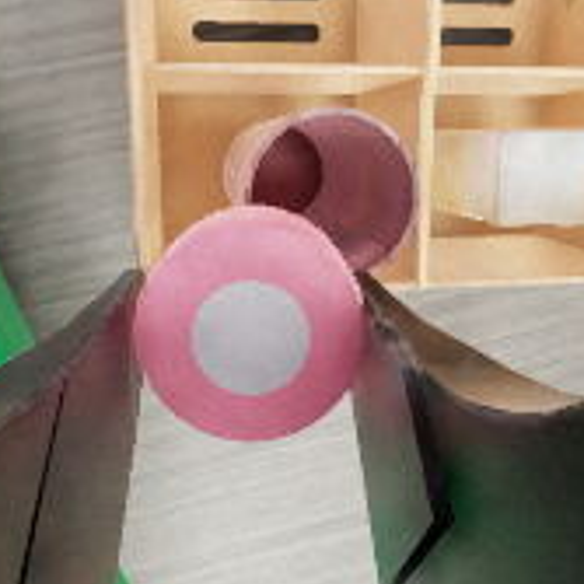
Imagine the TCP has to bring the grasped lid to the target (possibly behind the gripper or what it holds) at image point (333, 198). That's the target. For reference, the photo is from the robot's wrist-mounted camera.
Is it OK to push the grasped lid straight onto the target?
Not yet. Tilt the grasped lid's tail end 6.3 degrees right, pivoting on its leading end. Move the grasped lid 19.2 mm right and 22.9 mm up in the image. Then slide it straight on.
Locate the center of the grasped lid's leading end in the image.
[253, 304]
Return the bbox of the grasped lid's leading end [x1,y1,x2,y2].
[153, 205, 352, 399]
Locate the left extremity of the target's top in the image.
[243, 199]
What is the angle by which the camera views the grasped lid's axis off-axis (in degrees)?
14.4 degrees
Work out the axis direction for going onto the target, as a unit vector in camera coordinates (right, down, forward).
[-0.14, -0.16, 0.98]
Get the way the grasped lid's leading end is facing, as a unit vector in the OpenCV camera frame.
[-0.03, -0.16, 0.99]
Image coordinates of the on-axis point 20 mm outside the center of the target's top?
[354, 207]
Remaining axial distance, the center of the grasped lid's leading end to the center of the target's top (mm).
Hard to tell when looking along the axis: probably 0 to 16 mm. A side view would help.
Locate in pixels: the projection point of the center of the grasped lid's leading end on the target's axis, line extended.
[340, 200]
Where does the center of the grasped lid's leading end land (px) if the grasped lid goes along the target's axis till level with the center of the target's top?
[251, 297]
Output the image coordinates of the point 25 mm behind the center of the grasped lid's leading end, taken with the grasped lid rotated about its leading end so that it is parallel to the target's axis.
[265, 338]
